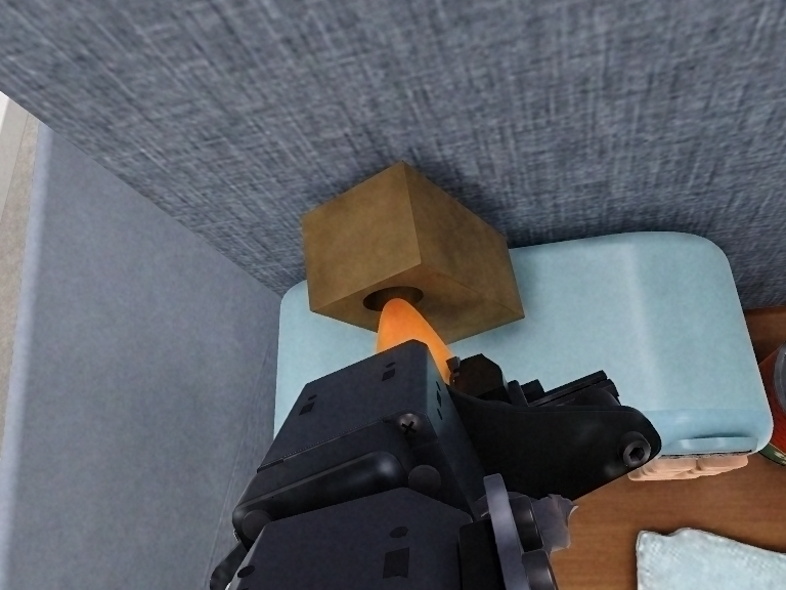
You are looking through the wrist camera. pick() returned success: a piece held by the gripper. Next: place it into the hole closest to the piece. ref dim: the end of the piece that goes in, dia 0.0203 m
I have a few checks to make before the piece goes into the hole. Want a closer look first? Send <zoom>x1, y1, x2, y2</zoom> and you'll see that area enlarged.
<zoom>330, 250, 460, 380</zoom>
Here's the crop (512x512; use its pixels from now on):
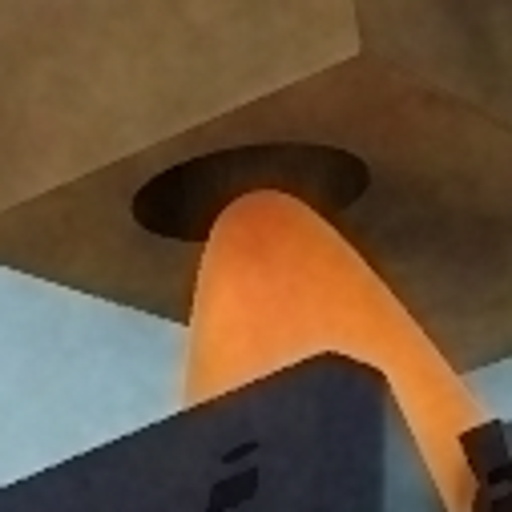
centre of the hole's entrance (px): (251, 194)
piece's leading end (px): (251, 195)
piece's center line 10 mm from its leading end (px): (282, 301)
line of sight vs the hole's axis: 67 deg
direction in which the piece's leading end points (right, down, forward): [-0.26, -0.88, 0.40]
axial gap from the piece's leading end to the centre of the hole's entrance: 4 mm
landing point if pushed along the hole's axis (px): (245, 157)

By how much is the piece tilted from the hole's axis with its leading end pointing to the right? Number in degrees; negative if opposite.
-7

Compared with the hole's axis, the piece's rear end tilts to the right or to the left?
right

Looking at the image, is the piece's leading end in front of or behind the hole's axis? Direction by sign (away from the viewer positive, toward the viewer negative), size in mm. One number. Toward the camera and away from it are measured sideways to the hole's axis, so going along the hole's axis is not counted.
-8

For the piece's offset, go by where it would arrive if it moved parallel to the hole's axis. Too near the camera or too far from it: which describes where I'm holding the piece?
Too near the camera.
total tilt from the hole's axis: 7 deg
